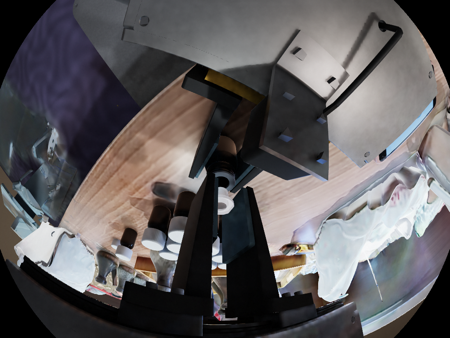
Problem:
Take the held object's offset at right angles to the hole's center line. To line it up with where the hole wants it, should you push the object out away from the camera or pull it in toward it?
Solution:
Pull in

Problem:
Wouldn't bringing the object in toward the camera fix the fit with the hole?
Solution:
Yes

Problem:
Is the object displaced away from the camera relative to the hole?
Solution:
Yes
